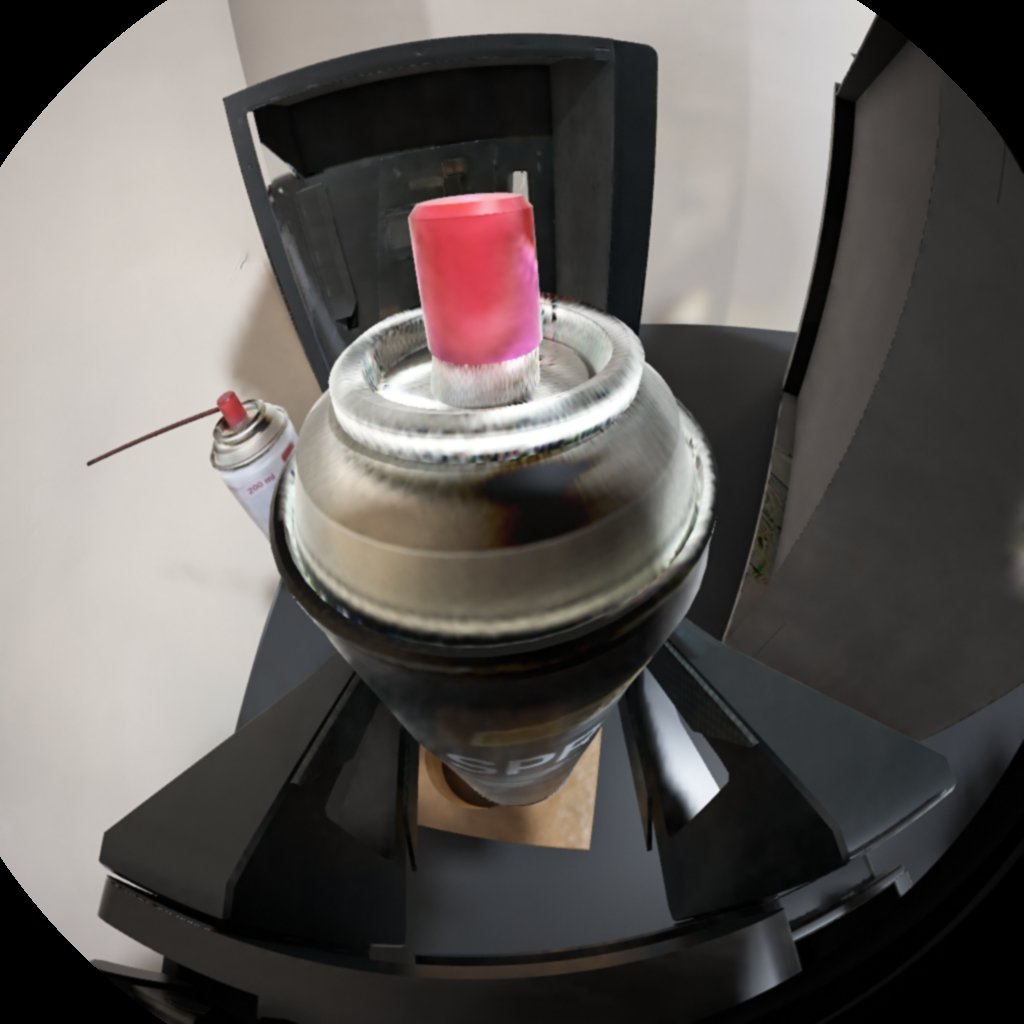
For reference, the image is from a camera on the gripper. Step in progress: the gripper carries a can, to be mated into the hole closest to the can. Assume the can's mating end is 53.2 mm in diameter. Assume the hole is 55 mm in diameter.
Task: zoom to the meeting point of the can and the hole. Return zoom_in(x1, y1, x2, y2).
zoom_in(230, 484, 770, 1024)
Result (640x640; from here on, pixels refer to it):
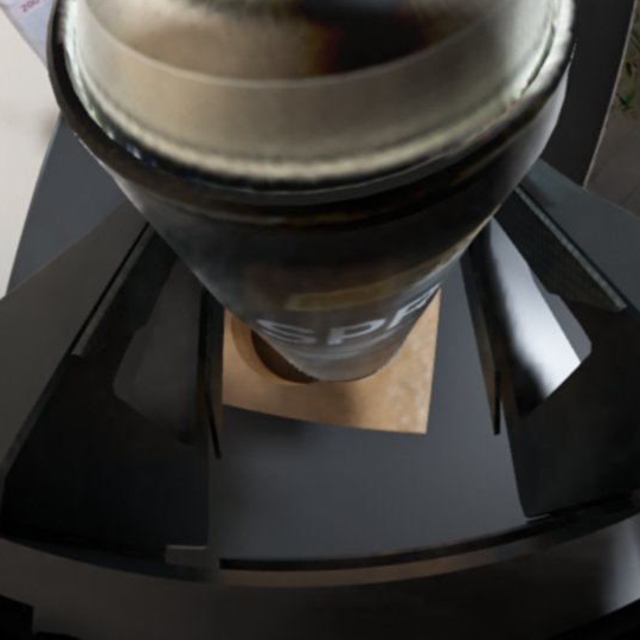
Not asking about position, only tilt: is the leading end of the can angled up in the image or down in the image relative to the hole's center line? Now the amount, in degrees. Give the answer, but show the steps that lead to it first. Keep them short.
Leading end at (340, 313)
50 mm back along its center line: (337, 280)
If it were straight, that would be at (322, 292)
The difference has a component of 12.3 px up in the image
At about 3.42 px/mm, that's 12.3 / 3.42 = 3.6 mm
Its back end leans asin(3.6 / 50) = 4° that way, so its leading end points down in the image
Final answer: Down, 4°
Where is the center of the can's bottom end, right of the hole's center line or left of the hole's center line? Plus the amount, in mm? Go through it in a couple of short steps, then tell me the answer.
Leading end at (340, 313), hole at (292, 322)
Gap along the axis ≈ 26.7 mm
Pushed straight in, it lands at (346, 320)
Its miss has a component of 53.6 px right
Scale that way ≈ 2.38 px/mm
Offset = 53.6 / 2.38 = 22.5 mm
Final answer: Right, 22.5 mm
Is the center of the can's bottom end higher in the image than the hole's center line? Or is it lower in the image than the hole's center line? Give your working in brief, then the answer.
Leading end at (340, 313), hole at (292, 322)
Gap along the axis ≈ 26.7 mm
Pushed straight in, it lands at (346, 320)
Its miss has a component of 2.5 px up in the image
Scale that way ≈ 2.26 px/mm
Offset = 2.5 / 2.26 = 1.1 mm
Final answer: Higher
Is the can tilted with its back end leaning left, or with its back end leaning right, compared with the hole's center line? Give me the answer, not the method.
Right
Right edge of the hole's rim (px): (358, 322)
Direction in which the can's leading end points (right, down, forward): [0.02, 0.68, 0.73]
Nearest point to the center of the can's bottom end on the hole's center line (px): (279, 315)
